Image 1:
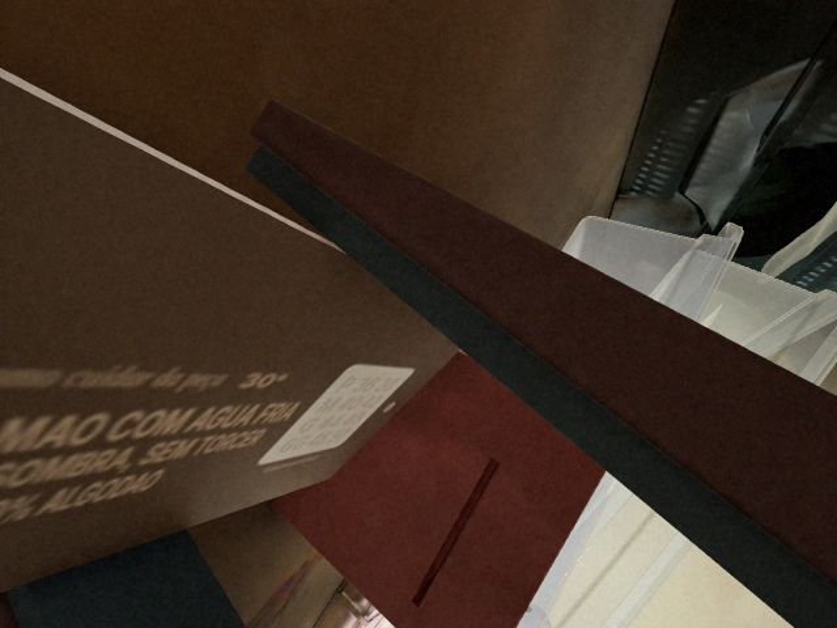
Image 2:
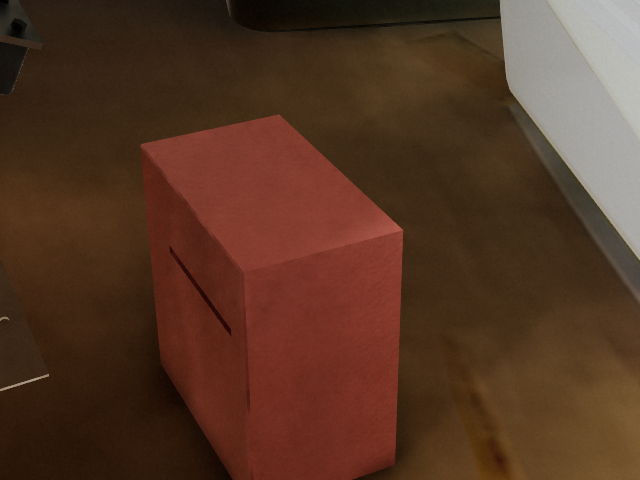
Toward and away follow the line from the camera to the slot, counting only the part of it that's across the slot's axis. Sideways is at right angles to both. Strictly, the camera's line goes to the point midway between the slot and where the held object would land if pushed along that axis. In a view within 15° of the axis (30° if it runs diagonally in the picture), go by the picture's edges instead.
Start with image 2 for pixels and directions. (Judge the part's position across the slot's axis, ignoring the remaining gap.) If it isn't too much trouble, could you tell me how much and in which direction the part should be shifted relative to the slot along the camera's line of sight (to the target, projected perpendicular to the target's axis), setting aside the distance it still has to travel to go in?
40 mm toward the camera

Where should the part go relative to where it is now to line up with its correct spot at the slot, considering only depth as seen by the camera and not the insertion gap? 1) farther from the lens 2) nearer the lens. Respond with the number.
2

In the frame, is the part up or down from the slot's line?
It's up from the line in the frame.

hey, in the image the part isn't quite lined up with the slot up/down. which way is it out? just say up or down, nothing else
up

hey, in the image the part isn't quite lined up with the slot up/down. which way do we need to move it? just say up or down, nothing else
down
